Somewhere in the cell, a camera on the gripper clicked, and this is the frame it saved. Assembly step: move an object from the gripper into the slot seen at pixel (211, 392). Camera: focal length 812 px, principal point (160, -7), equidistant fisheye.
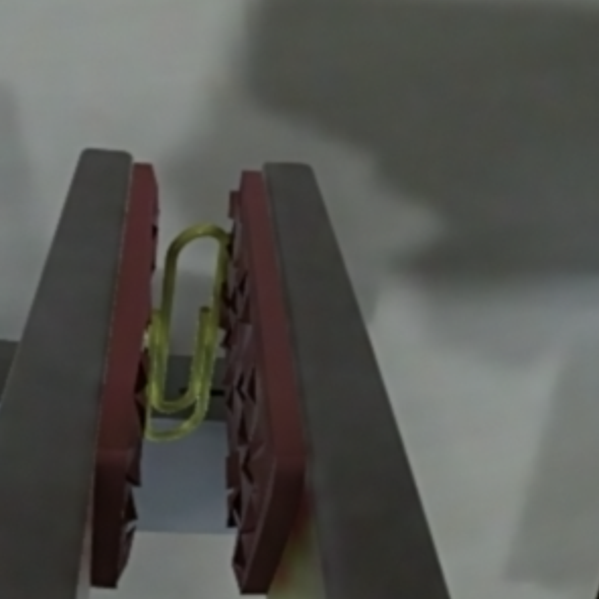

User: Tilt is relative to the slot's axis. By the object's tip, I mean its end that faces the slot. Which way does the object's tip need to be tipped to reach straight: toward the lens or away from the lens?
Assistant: Toward the lens, by 14°.

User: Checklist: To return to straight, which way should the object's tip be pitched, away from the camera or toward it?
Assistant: The tip should be pitched 14° toward the camera.

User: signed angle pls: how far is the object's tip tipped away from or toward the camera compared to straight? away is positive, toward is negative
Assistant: +14°

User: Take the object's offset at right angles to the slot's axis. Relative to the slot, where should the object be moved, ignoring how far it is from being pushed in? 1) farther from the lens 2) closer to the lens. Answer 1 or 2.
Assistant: 1

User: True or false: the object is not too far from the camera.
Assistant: True

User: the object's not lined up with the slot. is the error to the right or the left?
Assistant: to the left

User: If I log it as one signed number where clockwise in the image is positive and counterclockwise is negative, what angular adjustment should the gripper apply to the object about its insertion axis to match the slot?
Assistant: 22°

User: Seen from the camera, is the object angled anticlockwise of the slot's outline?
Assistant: Yes

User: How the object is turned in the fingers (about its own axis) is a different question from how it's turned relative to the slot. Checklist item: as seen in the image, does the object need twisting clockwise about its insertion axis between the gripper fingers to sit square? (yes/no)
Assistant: Yes

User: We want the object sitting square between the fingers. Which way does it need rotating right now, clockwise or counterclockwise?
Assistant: It needs rotating clockwise, by 23°.

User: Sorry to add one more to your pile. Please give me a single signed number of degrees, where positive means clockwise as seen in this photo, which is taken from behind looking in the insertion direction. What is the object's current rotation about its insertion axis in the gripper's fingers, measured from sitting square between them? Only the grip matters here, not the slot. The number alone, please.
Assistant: -23
